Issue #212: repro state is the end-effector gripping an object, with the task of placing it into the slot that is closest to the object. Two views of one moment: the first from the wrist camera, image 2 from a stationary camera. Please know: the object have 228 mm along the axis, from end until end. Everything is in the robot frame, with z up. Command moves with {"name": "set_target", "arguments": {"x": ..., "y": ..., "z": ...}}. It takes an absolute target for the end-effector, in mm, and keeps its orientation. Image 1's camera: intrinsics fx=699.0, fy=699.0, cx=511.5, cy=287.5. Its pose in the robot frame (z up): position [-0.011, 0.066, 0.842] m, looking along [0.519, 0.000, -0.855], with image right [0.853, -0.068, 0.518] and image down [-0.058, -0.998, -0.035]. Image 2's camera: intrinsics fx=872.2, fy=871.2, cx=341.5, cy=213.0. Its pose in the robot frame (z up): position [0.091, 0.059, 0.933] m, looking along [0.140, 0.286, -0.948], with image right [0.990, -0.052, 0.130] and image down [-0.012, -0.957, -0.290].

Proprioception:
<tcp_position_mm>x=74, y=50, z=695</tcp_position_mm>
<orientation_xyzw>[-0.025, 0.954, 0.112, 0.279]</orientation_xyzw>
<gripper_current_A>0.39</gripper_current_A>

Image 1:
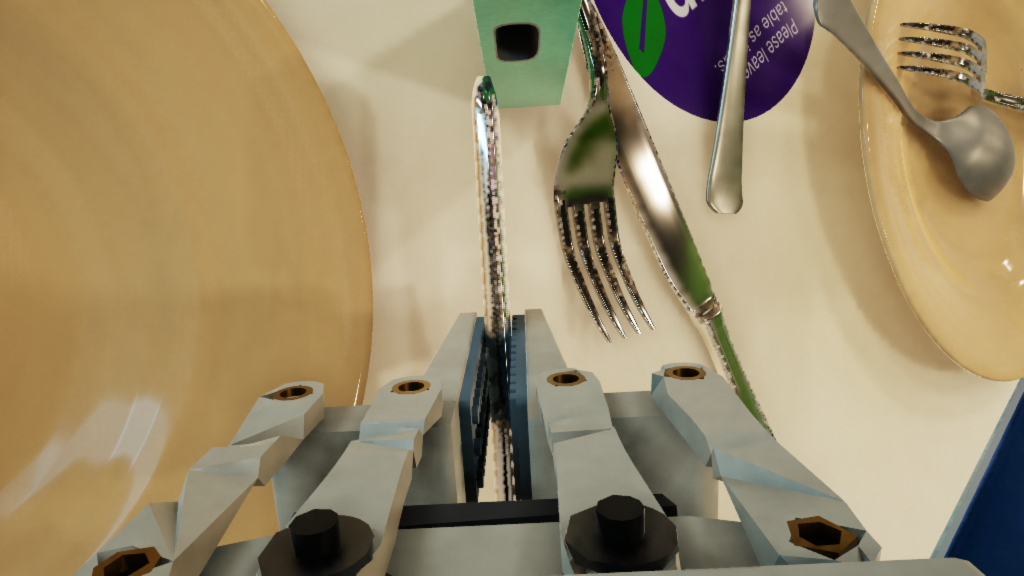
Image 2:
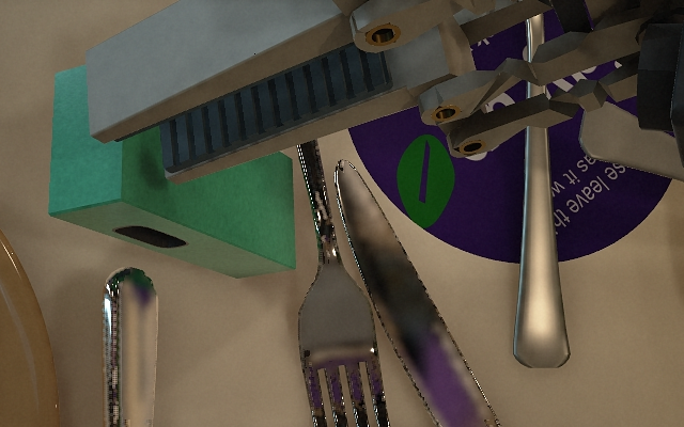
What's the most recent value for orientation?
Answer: [-0.025, 0.954, 0.112, 0.279]

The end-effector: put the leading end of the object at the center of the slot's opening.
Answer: {"name": "set_target", "arguments": {"x": 80, "y": 57, "z": 701}}
